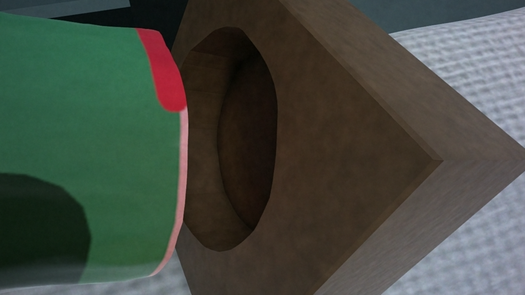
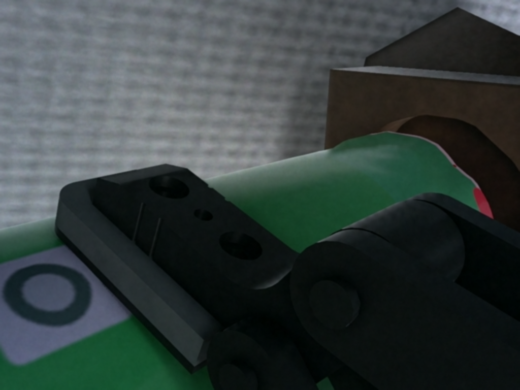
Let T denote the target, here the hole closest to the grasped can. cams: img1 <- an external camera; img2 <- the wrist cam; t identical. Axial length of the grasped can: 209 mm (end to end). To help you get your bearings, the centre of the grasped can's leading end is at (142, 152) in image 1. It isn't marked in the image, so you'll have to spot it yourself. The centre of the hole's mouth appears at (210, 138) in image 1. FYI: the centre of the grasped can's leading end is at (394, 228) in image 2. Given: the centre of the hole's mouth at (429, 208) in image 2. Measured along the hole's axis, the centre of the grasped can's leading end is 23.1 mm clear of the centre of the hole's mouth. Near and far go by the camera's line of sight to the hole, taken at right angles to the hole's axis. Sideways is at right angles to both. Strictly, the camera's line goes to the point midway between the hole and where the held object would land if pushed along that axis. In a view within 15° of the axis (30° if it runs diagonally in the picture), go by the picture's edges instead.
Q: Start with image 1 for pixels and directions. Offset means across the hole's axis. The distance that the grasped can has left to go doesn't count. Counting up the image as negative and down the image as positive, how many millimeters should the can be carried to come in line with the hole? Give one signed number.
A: -5 mm
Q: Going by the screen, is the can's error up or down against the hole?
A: The error is down on the screen.
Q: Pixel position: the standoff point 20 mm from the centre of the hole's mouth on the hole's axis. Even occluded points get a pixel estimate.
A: (153, 136)
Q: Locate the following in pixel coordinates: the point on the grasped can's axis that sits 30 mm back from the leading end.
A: (27, 152)
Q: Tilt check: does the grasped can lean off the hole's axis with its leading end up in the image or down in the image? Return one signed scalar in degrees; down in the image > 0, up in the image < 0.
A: -1
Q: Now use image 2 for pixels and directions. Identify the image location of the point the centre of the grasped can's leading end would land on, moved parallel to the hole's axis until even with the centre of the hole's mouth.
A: (419, 213)
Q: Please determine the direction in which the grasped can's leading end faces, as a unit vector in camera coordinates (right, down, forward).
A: [0.63, -0.19, 0.75]
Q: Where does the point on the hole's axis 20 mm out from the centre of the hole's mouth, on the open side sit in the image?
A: (408, 220)
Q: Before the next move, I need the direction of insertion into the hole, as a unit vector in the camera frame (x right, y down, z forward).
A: [0.62, -0.21, 0.76]
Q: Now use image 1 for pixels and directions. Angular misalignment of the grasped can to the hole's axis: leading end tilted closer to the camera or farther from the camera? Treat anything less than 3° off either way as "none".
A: none
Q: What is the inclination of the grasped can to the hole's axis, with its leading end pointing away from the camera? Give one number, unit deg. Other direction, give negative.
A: -1
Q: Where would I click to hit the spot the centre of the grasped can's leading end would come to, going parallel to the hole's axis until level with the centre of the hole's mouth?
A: (209, 152)
